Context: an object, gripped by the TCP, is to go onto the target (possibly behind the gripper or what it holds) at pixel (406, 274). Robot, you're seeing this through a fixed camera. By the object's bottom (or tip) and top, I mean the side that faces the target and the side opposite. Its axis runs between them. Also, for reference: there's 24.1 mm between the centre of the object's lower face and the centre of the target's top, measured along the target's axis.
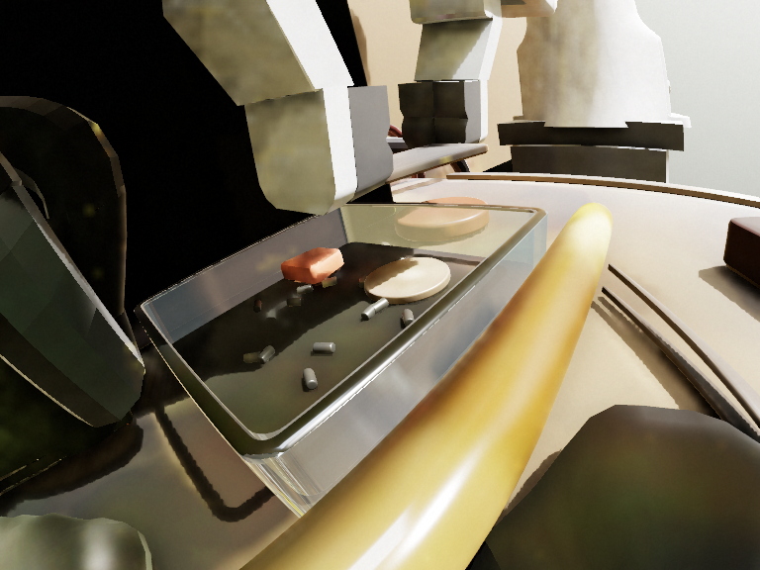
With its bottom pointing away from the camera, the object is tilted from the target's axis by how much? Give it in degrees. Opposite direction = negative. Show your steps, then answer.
If it were straight, the object would be seen about 82° from end-on
It's seen about 80° from end-on
Its top leans 82 - 80 = 2° closer to the camera, so its bottom points farther from the camera
=> 2
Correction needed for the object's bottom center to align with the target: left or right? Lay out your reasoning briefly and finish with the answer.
Bottom at (416, 164), target at (406, 274)
Gap along the axis ≈ 24.1 mm
Pushed straight on, it lands at (435, 270)
Its miss has a component of 29.7 px right
Scale that way ≈ 4.39 px/mm
Offset = 29.7 / 4.39 = 6.8 mm
=> left
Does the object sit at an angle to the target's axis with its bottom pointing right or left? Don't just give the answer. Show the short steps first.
Bottom at (416, 164)
10 mm back along its center line: (409, 117)
If it were straight, that would be at (407, 117)
The difference has a component of 2.1 px right
At about 5.01 px/mm, that's 2.1 / 5.01 = 0.4 mm
Its top leans asin(0.4 / 10) = 2° that way, so its bottom points left
=> left
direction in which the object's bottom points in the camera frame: [0.17, 0.87, 0.47]
